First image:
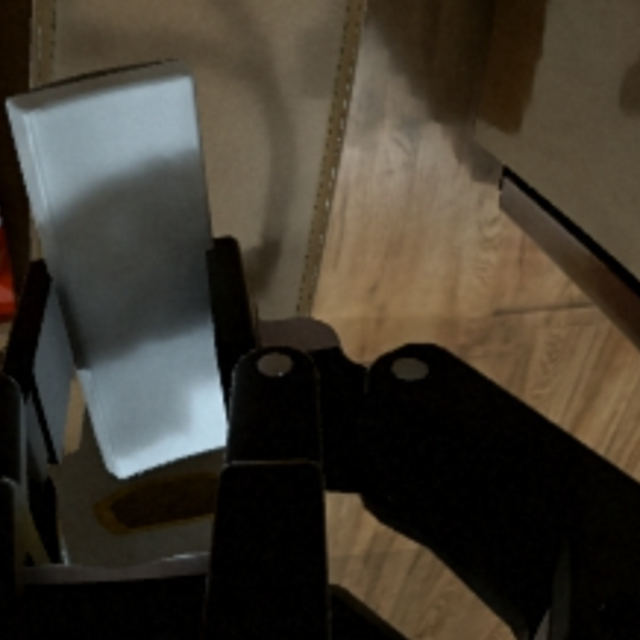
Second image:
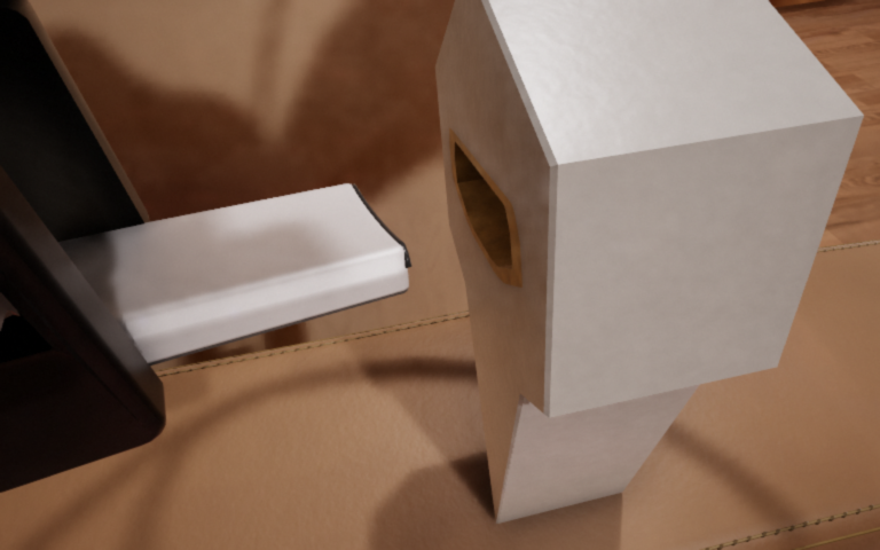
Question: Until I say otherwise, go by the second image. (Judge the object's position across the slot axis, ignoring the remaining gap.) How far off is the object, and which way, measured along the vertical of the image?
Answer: 1 mm toward the bottom
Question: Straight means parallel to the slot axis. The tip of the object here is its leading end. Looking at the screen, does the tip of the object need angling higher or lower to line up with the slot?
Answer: Lower
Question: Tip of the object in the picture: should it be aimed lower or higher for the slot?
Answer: lower
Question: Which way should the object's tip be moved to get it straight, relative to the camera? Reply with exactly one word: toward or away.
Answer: toward
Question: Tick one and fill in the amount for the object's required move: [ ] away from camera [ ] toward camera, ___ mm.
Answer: Away from camera, 3 mm
